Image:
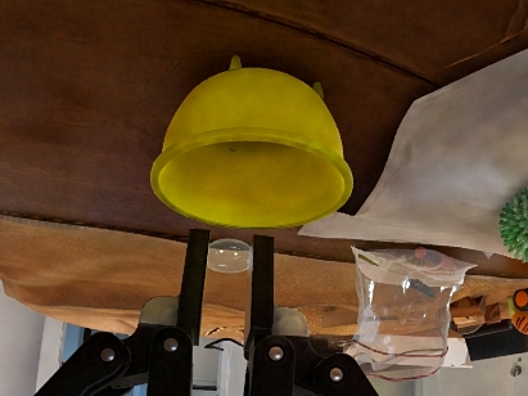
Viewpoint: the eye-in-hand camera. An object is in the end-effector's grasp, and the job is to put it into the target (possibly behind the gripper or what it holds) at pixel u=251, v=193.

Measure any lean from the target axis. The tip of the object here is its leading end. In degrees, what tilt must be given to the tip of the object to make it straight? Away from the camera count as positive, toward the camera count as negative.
-10°

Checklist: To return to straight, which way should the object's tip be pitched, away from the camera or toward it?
The tip should be pitched 10° toward the camera.

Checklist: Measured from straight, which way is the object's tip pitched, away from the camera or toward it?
The tip is pitched 10° away from the camera.

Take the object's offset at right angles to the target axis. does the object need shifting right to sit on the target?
yes

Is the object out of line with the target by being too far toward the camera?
No

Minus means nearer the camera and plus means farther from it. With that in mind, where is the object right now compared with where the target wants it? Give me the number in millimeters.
+34.2 mm

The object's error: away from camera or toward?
Away from the camera.
